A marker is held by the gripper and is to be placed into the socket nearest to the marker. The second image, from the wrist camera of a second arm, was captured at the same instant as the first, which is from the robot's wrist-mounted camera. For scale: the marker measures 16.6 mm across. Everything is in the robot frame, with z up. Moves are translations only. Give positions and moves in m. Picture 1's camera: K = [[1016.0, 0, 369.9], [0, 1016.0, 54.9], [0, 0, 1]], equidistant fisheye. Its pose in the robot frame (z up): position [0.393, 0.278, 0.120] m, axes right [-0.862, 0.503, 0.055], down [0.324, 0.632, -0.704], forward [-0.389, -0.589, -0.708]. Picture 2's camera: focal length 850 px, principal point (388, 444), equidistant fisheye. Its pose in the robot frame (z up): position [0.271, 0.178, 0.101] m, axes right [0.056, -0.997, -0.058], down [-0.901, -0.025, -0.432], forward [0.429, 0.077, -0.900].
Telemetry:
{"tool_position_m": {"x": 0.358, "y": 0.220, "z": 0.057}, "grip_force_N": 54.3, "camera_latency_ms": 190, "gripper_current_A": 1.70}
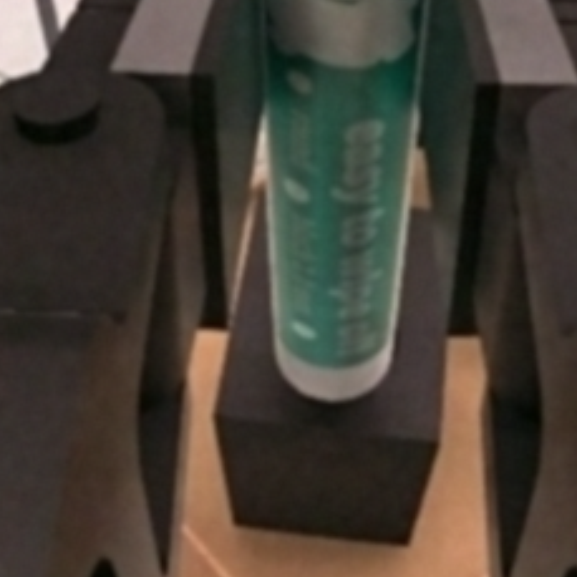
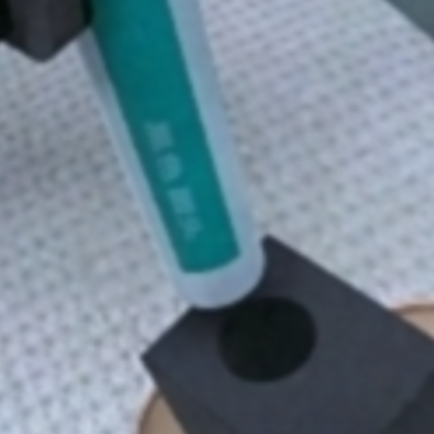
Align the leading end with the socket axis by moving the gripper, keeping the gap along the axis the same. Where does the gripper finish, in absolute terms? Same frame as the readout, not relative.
{"x": 0.352, "y": 0.213, "z": 0.057}
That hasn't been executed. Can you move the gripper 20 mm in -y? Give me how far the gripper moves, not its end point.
{"x": 0.000, "y": -0.020, "z": 0.000}
